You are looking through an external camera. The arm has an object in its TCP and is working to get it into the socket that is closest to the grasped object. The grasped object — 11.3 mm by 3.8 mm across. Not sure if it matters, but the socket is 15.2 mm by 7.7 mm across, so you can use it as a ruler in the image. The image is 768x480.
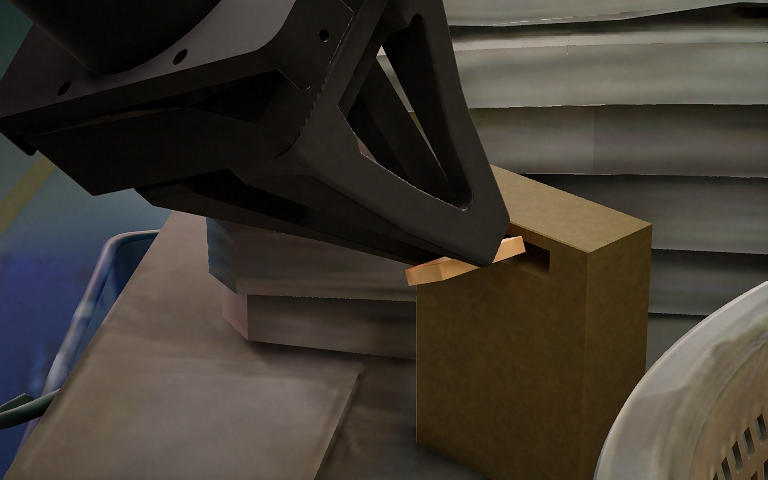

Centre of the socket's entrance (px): [525, 256]
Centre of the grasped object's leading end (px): [506, 246]
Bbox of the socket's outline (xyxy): [501, 232, 549, 280]
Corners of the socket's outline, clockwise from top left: [501, 232], [549, 251], [549, 280], [501, 261]
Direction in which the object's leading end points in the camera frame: [0.70, -0.22, 0.68]

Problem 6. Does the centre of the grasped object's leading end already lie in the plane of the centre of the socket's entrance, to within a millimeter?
No
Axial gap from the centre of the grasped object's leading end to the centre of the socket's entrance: 3 mm
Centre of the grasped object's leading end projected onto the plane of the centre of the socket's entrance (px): [515, 243]

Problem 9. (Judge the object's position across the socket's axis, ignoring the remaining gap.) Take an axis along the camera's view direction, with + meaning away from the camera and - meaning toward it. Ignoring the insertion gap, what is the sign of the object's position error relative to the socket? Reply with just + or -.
+

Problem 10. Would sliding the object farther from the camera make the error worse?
Yes

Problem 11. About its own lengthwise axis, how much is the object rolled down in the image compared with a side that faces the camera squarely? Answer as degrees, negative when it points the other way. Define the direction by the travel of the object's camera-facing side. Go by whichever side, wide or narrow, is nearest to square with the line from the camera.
7

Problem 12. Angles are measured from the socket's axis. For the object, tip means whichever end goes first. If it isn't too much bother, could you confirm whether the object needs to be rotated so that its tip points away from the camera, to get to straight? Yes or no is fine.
No

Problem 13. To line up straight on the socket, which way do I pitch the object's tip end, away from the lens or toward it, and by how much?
Toward the lens, 3°

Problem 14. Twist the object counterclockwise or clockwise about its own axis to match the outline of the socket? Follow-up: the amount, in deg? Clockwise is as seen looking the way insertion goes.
Clockwise, 25°

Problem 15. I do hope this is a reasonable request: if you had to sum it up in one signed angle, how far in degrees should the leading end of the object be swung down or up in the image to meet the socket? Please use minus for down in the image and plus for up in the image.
+3°
